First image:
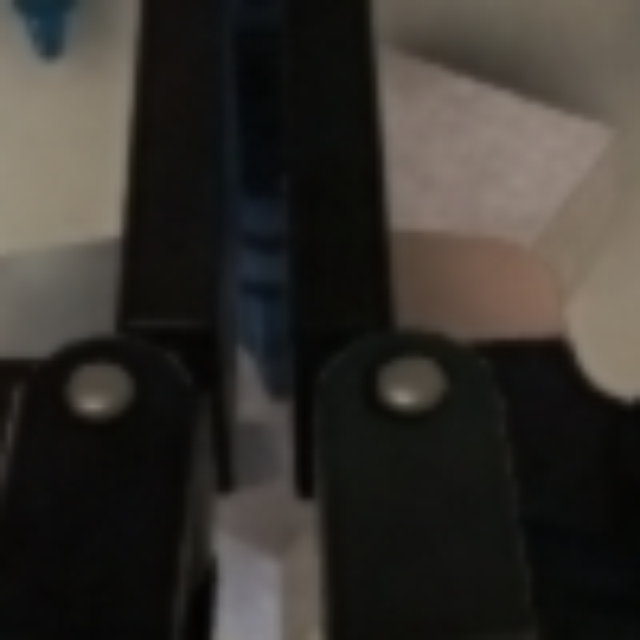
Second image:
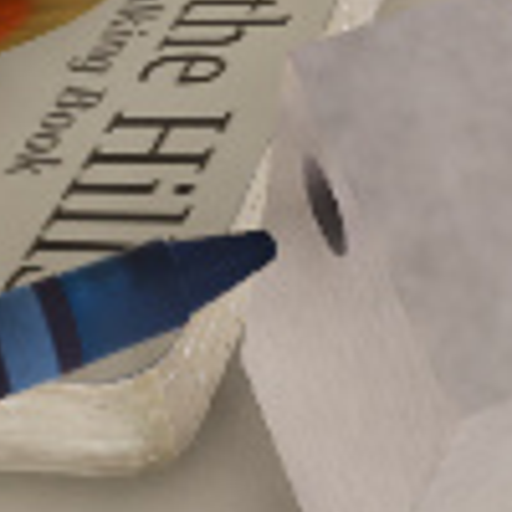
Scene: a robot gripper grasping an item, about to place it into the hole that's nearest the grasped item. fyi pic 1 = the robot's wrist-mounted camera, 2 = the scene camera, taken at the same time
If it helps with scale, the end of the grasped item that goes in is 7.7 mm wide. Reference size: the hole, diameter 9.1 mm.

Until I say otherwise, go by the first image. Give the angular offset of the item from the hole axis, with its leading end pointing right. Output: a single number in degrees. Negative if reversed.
1

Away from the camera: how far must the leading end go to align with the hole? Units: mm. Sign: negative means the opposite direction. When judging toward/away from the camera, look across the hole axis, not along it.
-4.3

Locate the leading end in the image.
[280, 396]

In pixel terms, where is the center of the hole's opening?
[243, 454]

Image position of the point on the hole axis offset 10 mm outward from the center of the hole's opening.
[240, 389]

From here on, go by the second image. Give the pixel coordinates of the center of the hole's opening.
[324, 205]

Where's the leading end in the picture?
[275, 242]

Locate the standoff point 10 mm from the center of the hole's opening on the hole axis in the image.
[211, 246]

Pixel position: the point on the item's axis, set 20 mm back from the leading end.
[49, 328]

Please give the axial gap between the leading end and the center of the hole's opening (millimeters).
3.7 mm

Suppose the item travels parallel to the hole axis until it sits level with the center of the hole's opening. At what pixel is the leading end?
[315, 227]

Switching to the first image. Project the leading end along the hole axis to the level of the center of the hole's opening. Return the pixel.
[281, 420]

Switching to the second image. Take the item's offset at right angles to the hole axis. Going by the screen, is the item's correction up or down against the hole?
The correction is up on the screen.

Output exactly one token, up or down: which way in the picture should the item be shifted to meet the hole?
up
